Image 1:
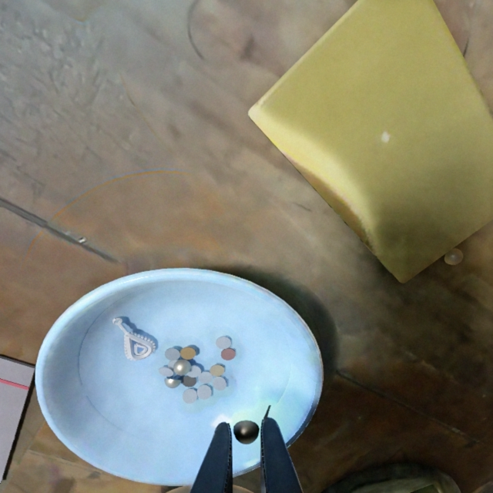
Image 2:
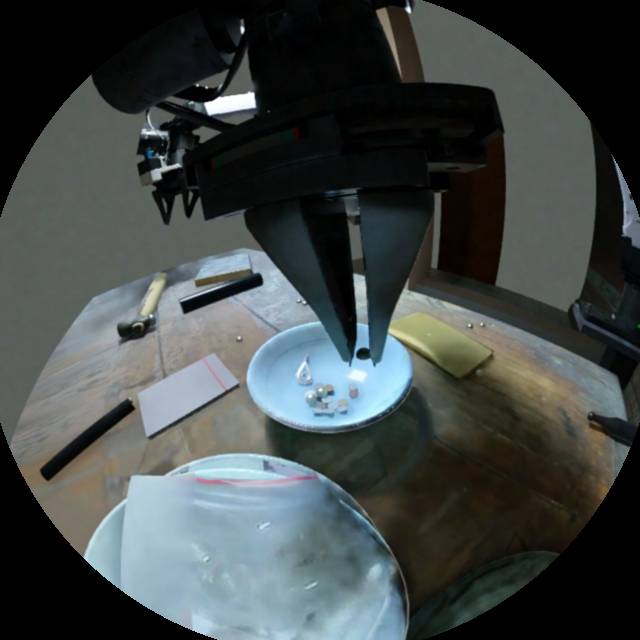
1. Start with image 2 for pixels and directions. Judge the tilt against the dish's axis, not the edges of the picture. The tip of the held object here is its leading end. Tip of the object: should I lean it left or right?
Left.
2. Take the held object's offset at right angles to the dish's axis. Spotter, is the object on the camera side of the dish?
Yes
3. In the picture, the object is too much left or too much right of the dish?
Too much right
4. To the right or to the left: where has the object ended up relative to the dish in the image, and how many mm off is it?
To the right, 17.6 mm
